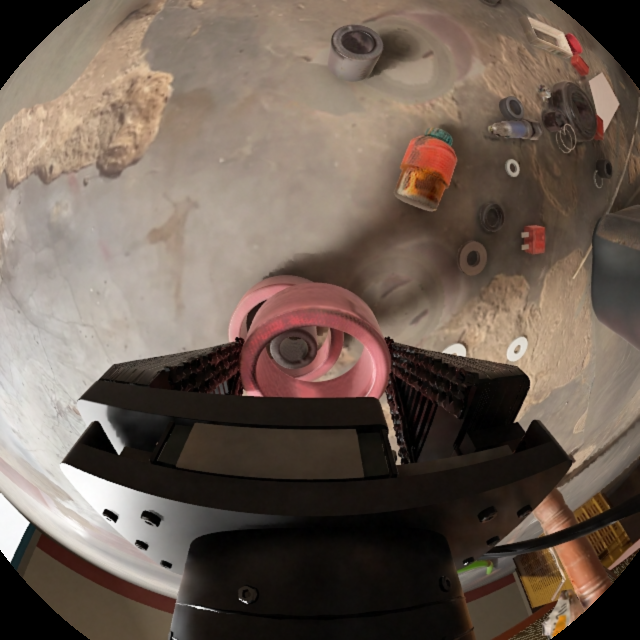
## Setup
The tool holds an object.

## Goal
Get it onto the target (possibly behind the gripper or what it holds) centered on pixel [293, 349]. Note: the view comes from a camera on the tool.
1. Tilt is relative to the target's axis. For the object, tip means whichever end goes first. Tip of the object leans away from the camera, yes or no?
No
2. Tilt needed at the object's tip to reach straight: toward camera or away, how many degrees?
Away, 4.7°
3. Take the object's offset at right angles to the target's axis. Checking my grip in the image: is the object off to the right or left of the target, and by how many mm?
Right, 11.7 mm
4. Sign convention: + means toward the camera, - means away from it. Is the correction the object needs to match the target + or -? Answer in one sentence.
The correction is -.
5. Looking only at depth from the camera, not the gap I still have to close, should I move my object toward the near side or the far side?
Toward the far side.
